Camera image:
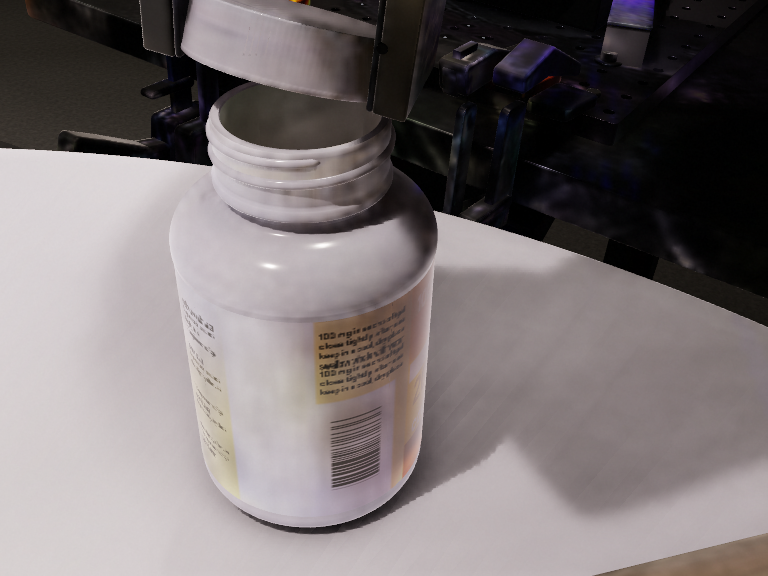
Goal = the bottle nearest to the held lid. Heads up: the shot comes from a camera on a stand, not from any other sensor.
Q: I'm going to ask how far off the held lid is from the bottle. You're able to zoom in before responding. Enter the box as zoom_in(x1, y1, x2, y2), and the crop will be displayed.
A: zoom_in(150, 0, 500, 350)
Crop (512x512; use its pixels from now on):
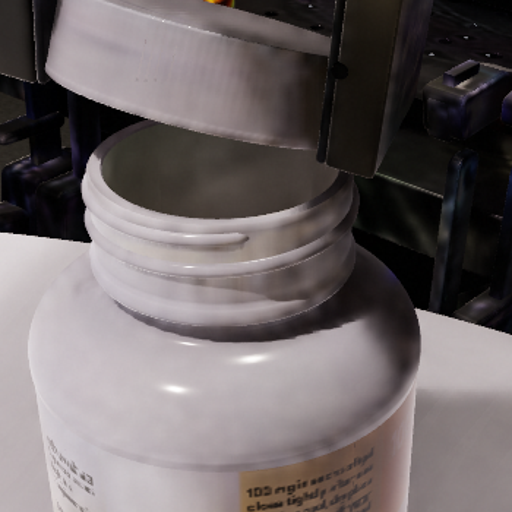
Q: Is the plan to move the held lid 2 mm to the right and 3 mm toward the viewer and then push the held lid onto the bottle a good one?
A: Not yet. Tilt the held lid's back end 14 degrees to the left and 14 degrees toward the viewer, pivoting on its lower end. Then make that move, and guide it straight on.
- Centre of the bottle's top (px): (221, 162)
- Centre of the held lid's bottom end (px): (200, 104)
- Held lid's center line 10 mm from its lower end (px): (216, 26)
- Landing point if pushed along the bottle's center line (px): (203, 154)
